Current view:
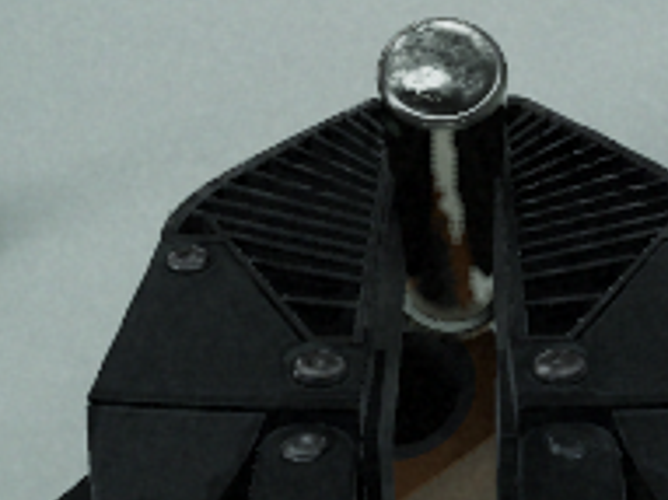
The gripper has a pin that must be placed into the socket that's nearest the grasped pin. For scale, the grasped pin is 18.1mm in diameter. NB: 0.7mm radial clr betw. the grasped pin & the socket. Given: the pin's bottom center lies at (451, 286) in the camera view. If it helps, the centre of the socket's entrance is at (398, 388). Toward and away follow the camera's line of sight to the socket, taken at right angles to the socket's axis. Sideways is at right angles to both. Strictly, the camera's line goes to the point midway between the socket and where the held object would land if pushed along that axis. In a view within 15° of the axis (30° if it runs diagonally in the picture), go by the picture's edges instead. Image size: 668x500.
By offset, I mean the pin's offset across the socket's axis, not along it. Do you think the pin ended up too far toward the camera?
No
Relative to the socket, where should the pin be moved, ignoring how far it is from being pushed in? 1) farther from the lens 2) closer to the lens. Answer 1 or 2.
2
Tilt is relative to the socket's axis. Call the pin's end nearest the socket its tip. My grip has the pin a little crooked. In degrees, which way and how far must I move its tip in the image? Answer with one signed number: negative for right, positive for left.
-8°
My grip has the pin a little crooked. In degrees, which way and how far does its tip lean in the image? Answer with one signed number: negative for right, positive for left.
8°
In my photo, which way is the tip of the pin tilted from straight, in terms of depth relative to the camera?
Away from the camera
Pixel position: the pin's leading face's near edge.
(480, 335)
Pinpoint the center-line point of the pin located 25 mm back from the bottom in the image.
(448, 220)
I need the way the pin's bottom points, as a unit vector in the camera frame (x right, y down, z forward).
[0.00, 0.57, 0.83]
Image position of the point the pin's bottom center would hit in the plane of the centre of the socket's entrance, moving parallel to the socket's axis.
(462, 306)
